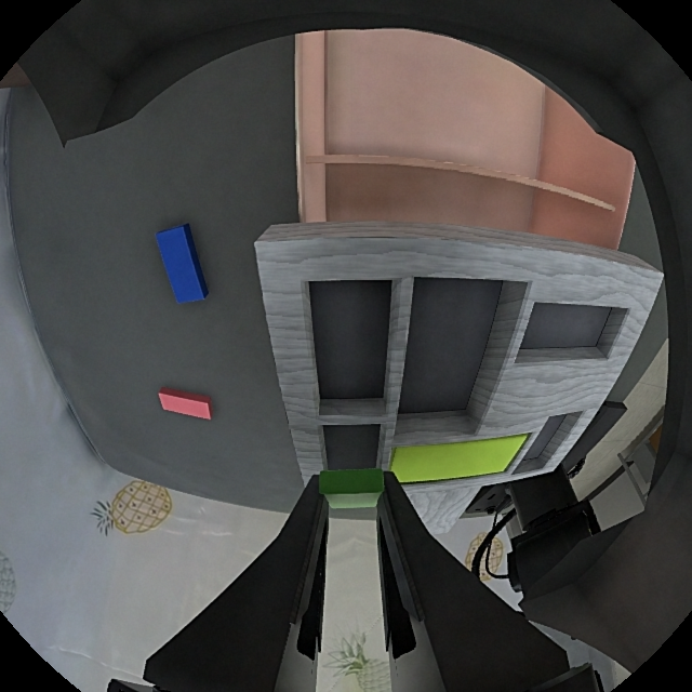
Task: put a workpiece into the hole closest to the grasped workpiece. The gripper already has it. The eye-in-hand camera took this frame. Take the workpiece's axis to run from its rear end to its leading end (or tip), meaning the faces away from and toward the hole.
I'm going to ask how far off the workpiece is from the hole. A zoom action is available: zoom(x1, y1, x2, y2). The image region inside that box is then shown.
zoom(290, 400, 450, 560)
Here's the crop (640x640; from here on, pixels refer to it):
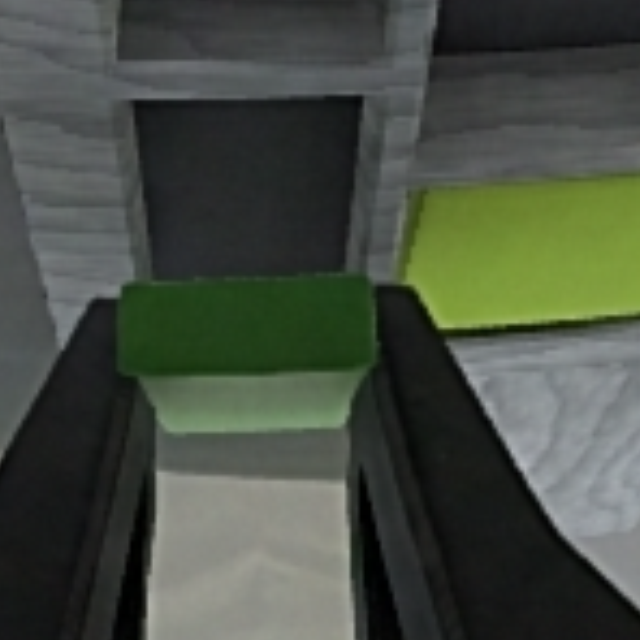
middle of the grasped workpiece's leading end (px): [249, 328]
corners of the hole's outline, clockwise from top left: [117, 103], [385, 98], [348, 353], [150, 357]
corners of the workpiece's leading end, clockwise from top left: [117, 279], [372, 269], [341, 359], [164, 367]
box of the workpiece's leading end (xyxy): [117, 269, 372, 367]
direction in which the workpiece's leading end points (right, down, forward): [-0.03, -0.80, 0.60]
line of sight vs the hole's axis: 58.0°
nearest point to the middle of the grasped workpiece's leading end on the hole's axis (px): [253, 328]
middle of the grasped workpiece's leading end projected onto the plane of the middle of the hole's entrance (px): [247, 250]
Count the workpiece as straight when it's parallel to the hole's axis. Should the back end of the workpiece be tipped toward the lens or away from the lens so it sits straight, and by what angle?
Toward the lens, 17.6°
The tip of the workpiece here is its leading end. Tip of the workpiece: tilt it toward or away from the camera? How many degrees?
Away, 17.6°
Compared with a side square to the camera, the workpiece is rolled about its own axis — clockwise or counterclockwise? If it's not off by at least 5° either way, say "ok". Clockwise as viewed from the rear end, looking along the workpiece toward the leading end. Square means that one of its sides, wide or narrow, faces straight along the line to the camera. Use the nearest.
ok
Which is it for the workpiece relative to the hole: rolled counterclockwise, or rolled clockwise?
counterclockwise
